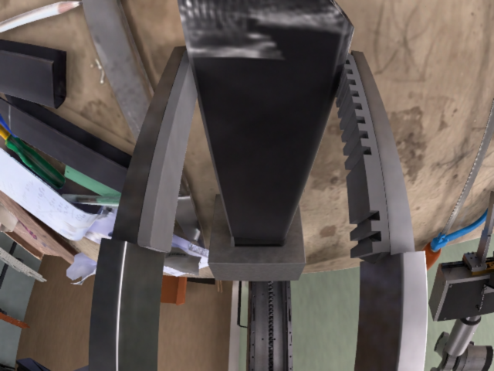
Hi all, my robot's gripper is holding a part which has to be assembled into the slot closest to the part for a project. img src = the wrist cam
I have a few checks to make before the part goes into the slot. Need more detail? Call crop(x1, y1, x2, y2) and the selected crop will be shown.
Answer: crop(120, 0, 380, 260)
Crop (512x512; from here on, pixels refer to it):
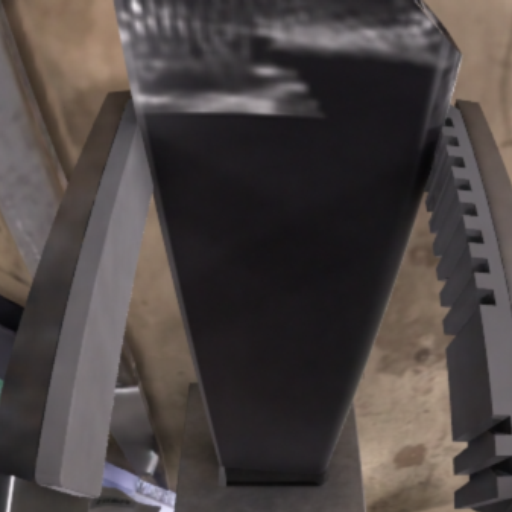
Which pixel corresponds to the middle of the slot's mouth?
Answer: (274, 467)
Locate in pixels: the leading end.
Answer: (275, 452)
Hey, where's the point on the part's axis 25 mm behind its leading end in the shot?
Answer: (276, 428)
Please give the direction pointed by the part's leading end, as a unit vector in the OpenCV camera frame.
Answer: [0.02, 0.49, 0.87]
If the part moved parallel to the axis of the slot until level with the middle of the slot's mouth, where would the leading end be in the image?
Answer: (275, 456)
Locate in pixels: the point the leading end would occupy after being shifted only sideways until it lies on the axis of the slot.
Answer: (274, 463)
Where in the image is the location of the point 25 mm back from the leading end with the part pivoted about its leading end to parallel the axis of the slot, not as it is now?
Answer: (275, 416)
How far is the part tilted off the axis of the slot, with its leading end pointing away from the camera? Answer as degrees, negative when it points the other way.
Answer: 11
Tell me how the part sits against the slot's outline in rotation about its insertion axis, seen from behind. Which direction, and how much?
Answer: Clockwise, 4 degrees
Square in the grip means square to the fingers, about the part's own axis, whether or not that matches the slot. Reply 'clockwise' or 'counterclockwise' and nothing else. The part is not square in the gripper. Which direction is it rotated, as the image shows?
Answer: clockwise
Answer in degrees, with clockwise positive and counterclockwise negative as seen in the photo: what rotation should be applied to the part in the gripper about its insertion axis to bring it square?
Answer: -2°
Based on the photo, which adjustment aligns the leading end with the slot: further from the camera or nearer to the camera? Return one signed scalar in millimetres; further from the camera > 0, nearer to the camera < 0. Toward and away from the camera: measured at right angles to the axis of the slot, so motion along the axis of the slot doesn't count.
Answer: -5
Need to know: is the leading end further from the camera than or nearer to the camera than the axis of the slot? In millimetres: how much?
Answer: 5 mm further
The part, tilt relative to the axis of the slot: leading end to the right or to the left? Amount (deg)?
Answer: 1 degree left
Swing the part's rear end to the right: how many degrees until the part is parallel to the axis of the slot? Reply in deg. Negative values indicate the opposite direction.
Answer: -1
